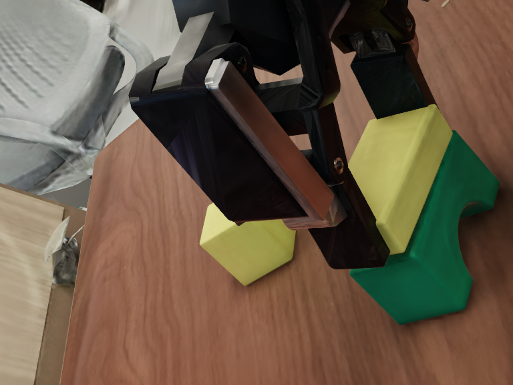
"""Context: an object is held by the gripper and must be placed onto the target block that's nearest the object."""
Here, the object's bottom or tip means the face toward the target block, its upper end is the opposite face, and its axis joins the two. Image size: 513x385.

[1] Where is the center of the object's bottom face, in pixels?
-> (396, 197)

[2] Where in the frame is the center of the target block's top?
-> (402, 199)

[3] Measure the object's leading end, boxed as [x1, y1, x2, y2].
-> [333, 132, 455, 265]

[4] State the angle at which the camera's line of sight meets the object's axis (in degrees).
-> 59 degrees

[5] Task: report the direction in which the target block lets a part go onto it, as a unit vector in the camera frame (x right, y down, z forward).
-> [0.65, 0.65, 0.40]

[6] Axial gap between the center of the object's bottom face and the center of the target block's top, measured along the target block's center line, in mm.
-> 3.5 mm

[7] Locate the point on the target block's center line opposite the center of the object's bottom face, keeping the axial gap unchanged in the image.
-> (396, 193)

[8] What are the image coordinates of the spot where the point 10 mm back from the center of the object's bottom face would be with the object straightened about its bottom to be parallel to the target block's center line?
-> (378, 178)

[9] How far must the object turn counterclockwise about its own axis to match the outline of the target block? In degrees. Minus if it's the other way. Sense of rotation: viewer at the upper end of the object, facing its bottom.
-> 1

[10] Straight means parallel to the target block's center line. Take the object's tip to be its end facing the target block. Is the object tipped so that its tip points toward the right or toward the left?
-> Its tip points toward the left.

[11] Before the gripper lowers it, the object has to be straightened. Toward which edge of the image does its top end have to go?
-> Left

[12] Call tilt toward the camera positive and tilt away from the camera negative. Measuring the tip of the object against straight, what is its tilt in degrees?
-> -3°

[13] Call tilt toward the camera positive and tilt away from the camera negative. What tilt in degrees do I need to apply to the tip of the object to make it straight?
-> +3°

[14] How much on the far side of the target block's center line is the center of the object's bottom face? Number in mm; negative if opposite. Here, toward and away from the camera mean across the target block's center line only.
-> -2.1

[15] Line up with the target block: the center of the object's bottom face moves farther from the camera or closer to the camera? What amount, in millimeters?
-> Farther, 2.1 mm
